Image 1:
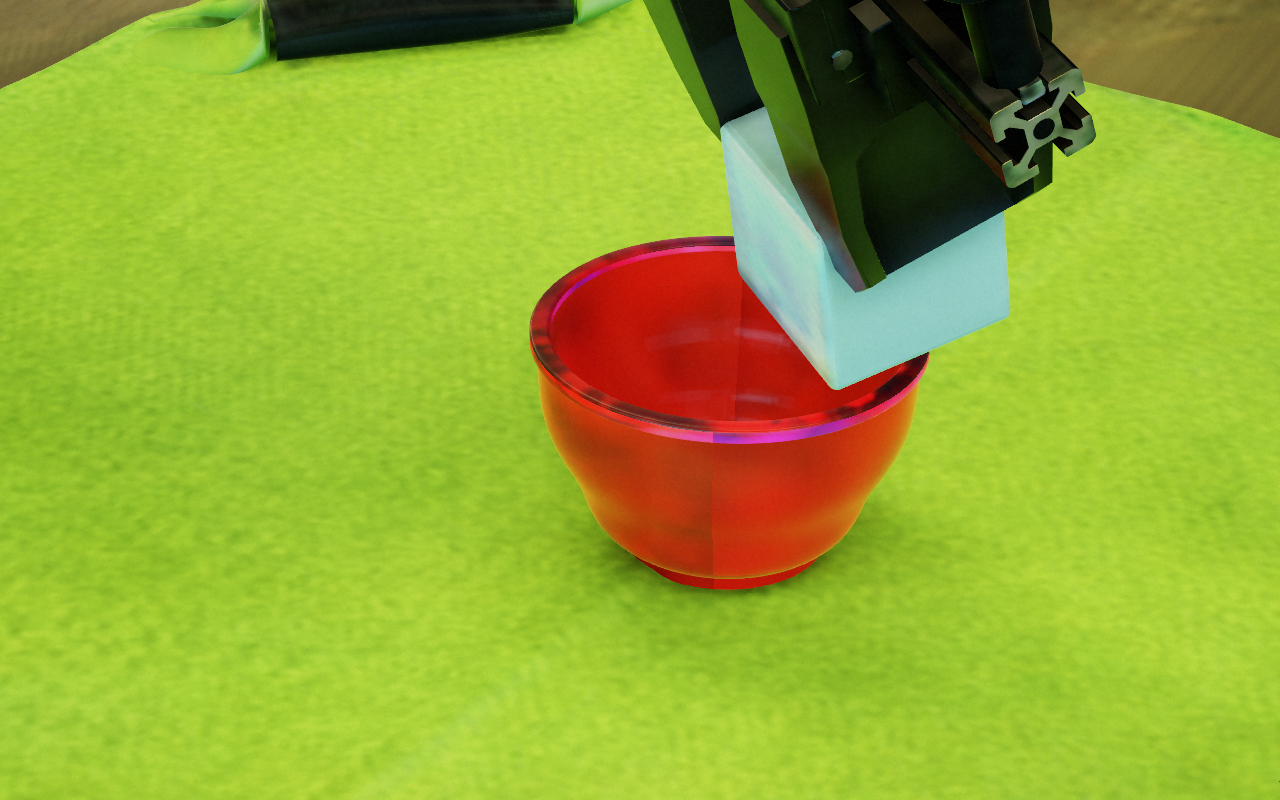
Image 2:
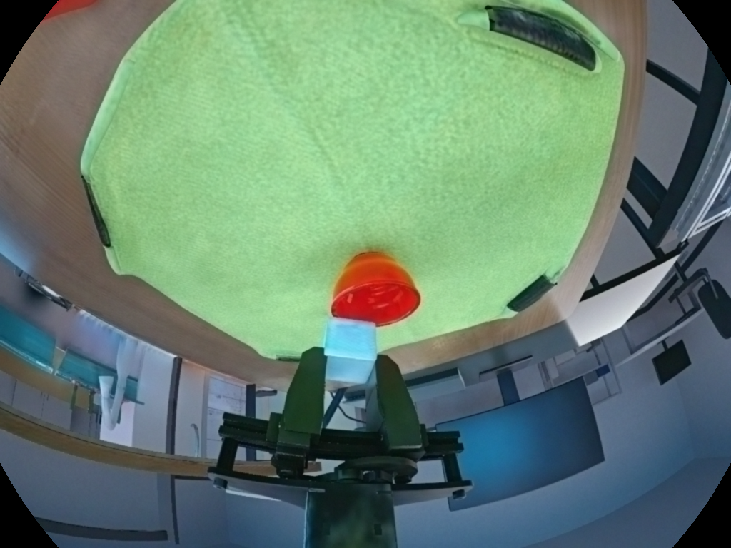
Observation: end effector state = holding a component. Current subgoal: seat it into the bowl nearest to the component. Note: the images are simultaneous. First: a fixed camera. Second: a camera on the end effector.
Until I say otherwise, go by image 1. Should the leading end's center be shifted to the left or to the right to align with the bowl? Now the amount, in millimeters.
Left, 17 mm
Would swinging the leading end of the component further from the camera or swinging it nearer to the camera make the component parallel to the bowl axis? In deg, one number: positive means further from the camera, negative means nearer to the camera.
-14.1
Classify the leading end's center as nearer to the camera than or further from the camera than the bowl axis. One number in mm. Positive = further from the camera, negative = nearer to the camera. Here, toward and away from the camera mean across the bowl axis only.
-7
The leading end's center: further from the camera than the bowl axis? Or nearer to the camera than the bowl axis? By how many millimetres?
Nearer, 7 mm
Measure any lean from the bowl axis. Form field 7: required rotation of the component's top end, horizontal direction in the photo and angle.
Right, 6.7°
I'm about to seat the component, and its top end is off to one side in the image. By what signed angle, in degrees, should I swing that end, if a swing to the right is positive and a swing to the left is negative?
6.7°
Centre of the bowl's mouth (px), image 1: x=729, y=328
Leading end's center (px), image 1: x=873, y=297
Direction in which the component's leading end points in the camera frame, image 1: [0.11, 0.72, 0.69]
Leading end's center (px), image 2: x=348, y=332
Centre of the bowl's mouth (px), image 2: x=376, y=308
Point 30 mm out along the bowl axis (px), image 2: x=385, y=362
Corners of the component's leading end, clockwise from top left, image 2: x=327, y=315, x=375, y=321, x=366, y=347, x=323, y=342
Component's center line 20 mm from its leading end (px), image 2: x=347, y=364
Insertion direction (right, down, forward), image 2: [-0.12, -0.81, 0.58]
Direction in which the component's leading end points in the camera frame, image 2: [-0.01, -0.64, 0.77]
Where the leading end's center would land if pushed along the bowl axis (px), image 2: x=346, y=318
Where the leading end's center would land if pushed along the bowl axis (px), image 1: x=869, y=362
